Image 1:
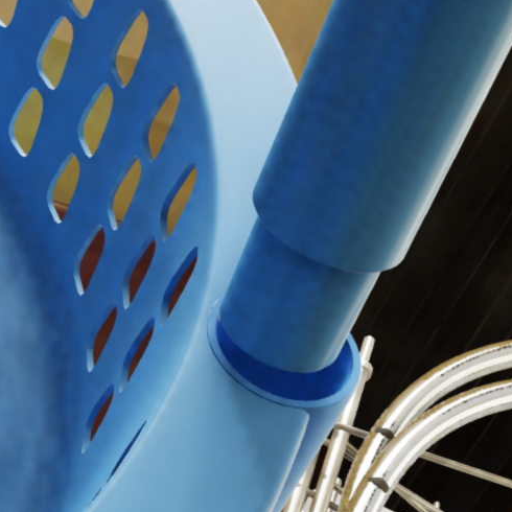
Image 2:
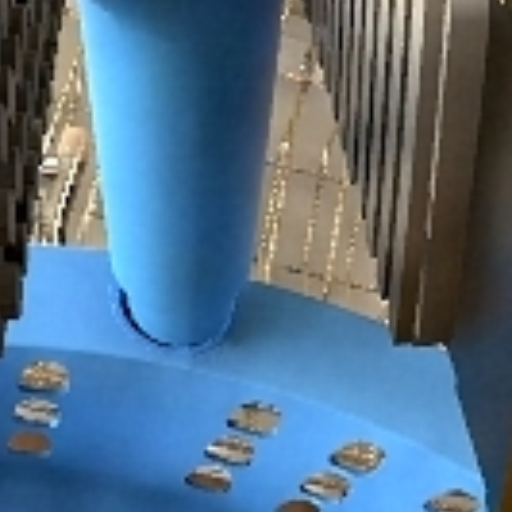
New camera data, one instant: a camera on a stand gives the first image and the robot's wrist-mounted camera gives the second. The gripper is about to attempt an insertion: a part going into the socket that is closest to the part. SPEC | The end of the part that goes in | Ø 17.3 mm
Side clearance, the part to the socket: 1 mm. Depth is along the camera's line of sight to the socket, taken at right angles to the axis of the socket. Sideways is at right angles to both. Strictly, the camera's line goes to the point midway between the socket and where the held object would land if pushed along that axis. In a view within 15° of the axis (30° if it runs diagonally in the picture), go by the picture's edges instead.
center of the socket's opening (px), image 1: [285, 344]
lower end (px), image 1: [277, 333]
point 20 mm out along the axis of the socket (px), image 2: [201, 245]
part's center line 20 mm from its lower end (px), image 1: [333, 212]
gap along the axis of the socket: 2.0 mm
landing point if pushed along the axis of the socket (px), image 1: [272, 342]
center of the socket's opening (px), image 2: [178, 292]
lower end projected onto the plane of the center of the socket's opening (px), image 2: [180, 302]
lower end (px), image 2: [182, 298]
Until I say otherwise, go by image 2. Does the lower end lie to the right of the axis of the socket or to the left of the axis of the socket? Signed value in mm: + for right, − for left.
1.1
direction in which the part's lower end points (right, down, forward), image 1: [-0.33, 0.76, 0.56]
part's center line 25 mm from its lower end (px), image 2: [182, 233]
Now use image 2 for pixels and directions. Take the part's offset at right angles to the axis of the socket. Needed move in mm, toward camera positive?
-1.5 mm
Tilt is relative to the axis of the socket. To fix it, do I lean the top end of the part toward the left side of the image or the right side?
Right side
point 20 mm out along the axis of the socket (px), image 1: [338, 241]
